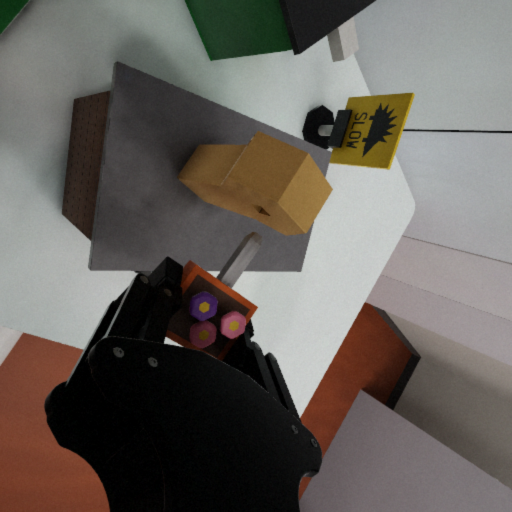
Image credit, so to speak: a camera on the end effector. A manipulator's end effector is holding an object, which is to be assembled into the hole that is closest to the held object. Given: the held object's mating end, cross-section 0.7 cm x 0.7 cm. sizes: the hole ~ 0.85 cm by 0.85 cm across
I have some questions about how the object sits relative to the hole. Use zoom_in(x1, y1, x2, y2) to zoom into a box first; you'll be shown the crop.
zoom_in(190, 170, 320, 300)
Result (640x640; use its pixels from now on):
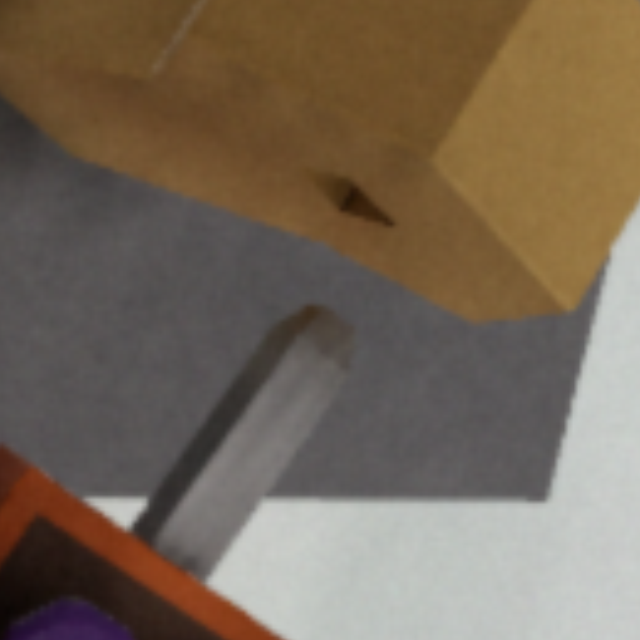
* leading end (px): (333, 317)
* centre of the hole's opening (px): (345, 196)
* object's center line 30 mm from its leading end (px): (153, 574)
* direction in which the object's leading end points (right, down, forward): [0.57, -0.82, 0.12]
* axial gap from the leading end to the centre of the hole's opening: 10.2 mm
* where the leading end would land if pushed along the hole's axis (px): (388, 229)
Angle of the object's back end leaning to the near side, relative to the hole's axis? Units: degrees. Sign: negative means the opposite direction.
-1
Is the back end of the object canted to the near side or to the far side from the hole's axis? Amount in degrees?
far side, 1°
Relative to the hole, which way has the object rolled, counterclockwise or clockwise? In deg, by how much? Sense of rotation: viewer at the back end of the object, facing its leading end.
Can't tell exactly from this view: somewhere between 7° counterclockwise and 39° counterclockwise. I'd look again from closer, or from another side.
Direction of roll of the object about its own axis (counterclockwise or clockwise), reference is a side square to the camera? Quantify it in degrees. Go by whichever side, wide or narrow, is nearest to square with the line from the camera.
Unclear from this view: somewhere between 43° clockwise and 11° clockwise. A closer look or another angle would help.
